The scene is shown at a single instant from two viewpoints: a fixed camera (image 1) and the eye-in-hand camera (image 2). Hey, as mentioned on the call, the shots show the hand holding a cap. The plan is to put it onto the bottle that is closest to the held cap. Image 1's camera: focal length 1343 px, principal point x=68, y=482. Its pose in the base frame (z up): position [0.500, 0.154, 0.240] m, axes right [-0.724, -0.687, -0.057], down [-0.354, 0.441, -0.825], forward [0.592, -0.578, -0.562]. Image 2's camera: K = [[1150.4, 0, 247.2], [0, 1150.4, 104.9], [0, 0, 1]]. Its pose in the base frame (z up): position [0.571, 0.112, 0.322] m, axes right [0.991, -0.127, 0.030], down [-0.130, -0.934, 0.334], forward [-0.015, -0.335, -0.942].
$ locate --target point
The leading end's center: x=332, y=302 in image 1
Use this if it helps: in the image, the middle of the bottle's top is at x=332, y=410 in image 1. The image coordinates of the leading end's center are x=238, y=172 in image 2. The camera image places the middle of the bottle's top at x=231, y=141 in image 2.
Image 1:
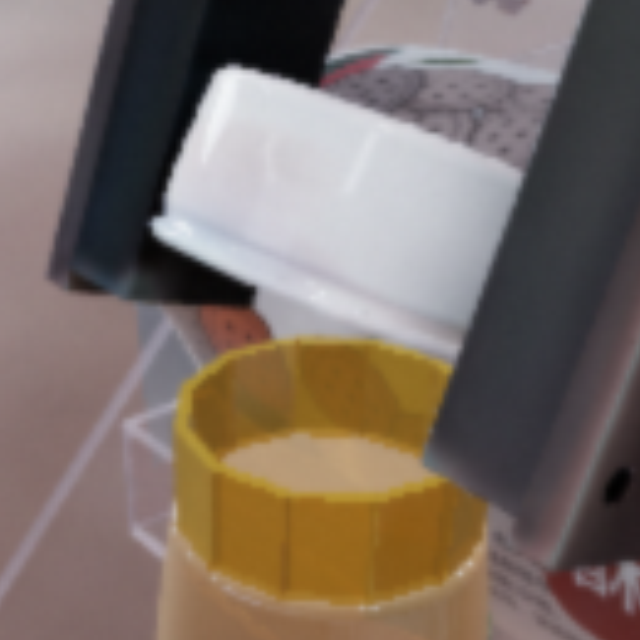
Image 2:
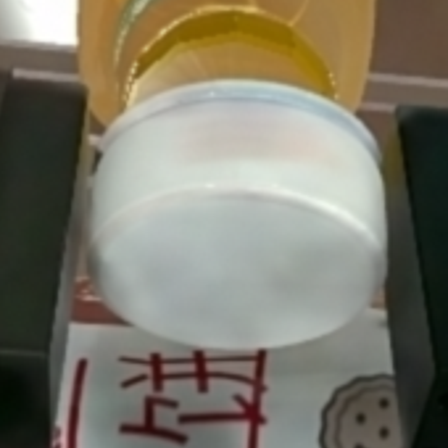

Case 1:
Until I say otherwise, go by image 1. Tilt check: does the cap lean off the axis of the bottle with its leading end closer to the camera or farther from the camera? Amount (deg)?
23 degrees closer
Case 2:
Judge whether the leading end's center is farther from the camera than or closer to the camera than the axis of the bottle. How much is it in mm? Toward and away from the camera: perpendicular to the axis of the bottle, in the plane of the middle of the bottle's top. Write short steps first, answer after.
Image 1: leading end at x=332, y=302, bottle at x=332, y=410
Image 2: leading end at x=238, y=172, bottle at x=231, y=141
Let g be the gap along the axis, d the offset away from image 1's camera, and s the offset to the right in image 1
s ≈ -0.7 mm
In image 1 it looks 10.7 mm out along the axis: 0.85 g + 0.52 d = 10.7
In image 2 it looks 0.7 mm across the axis (right is positive): 0.61 d - 0.79 s = 0.7
Solving: g = 12.4 mm, d = 0.2 mm
Answer: 0.2 mm farther
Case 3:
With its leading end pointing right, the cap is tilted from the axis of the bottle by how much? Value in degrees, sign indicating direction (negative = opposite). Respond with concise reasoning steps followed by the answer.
Leading end at x=332, y=302
10 mm back along its center line: x=374, y=206
If it were straight, that would be at x=337, y=207
The difference has a component of 36.8 px right
At about 10.64 px/mm, that's 36.8 / 10.64 = 3.5 mm
Its tail end leans asin(3.5 / 10) = 20° that way, so its leading end points left
Answer: -20
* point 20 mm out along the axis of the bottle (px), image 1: x=343, y=231
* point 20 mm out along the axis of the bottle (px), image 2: x=233, y=197
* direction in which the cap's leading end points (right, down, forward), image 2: [0.01, -0.76, 0.65]
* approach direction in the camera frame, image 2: [-0.03, -0.33, 0.94]
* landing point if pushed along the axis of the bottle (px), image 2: x=236, y=140
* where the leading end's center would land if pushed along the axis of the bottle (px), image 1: x=325, y=408
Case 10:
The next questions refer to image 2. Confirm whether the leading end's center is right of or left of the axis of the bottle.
right
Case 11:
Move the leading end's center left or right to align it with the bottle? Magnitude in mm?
0.7 mm left
